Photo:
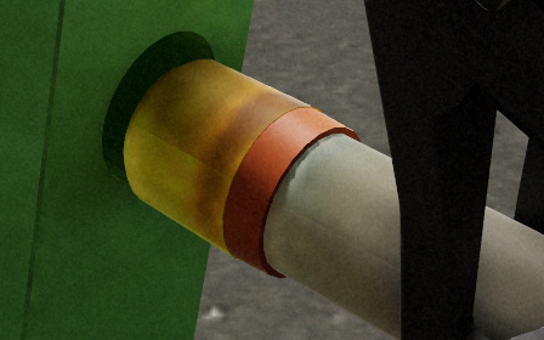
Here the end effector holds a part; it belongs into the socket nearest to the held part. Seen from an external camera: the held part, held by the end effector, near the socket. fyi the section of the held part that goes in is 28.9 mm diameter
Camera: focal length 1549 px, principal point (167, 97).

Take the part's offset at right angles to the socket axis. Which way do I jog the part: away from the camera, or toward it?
toward
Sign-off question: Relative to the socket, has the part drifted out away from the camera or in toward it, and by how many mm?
Out away from the camera, 0.7 mm
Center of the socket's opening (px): (160, 108)
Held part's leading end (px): (169, 125)
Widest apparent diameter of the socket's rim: 167 px
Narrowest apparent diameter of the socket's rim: 92 px
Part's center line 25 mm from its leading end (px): (276, 183)
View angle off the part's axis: 56°
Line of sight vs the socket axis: 56°
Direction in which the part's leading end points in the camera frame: [-0.73, -0.39, 0.56]
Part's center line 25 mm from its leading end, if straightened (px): (276, 184)
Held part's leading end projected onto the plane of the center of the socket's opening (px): (157, 118)
